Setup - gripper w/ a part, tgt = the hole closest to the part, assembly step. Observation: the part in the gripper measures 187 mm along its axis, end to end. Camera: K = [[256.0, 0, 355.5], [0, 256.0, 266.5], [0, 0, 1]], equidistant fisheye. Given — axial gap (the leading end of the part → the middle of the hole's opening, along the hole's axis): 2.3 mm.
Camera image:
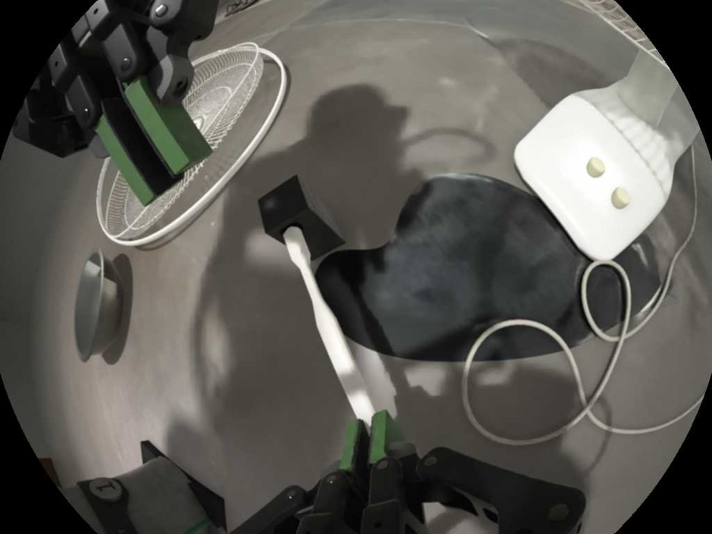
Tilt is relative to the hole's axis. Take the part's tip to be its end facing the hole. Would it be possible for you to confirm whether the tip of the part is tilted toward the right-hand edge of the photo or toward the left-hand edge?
It is tilted toward the left-hand edge.
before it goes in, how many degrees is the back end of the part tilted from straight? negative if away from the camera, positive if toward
+2°
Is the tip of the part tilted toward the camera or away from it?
away
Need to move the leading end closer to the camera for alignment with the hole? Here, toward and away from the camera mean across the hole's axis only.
no
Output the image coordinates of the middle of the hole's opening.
[291, 230]
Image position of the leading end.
[290, 228]
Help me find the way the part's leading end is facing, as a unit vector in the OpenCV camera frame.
[-0.40, -0.83, 0.38]
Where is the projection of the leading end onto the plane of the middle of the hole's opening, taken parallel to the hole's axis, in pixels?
[289, 226]
